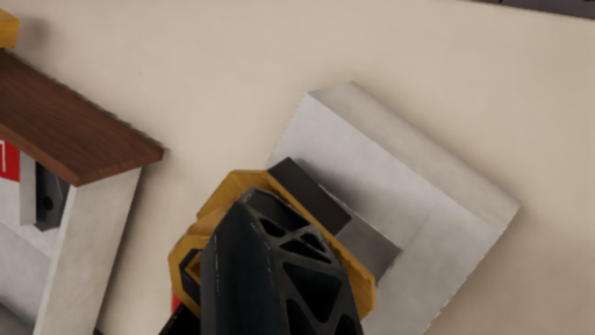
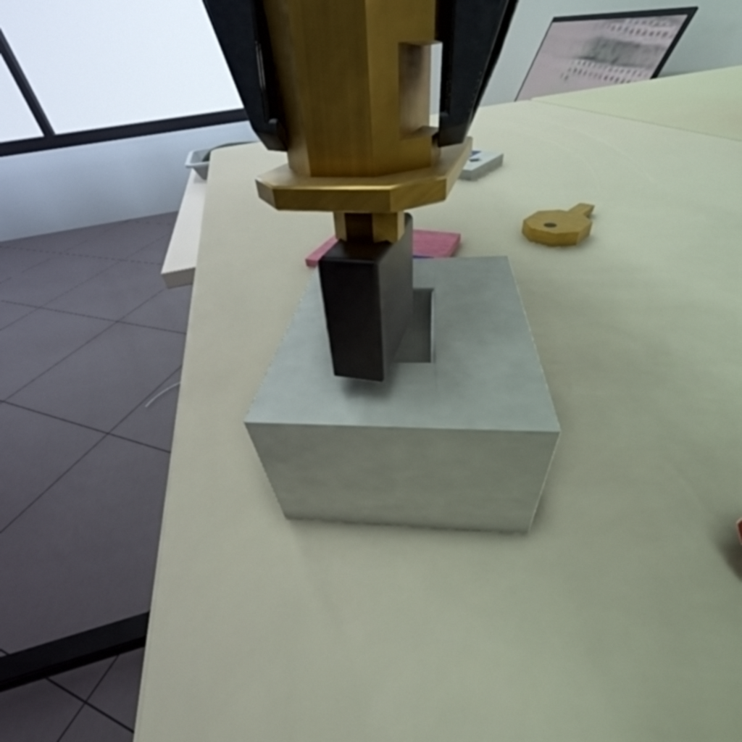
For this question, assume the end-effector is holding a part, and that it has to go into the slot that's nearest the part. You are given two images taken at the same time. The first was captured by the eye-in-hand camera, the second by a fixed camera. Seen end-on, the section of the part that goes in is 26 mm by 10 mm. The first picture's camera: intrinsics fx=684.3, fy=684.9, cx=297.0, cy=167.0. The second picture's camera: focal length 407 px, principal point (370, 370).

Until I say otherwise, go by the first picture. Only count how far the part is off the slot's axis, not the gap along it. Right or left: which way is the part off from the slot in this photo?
It's off to the left.

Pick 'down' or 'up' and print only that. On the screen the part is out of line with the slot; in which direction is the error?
up

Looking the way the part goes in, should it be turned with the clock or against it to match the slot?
Against it

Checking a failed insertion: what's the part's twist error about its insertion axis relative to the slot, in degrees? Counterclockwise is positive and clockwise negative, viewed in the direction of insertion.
-10°

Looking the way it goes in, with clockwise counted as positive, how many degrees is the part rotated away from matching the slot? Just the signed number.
+10

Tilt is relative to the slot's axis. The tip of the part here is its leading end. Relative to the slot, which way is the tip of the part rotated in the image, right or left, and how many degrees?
Left, 3 degrees

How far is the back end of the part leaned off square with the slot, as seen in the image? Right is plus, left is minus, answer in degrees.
3°

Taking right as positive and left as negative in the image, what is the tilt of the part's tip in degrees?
-3°

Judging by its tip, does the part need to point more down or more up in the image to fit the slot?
down

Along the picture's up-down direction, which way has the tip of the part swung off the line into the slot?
Upward
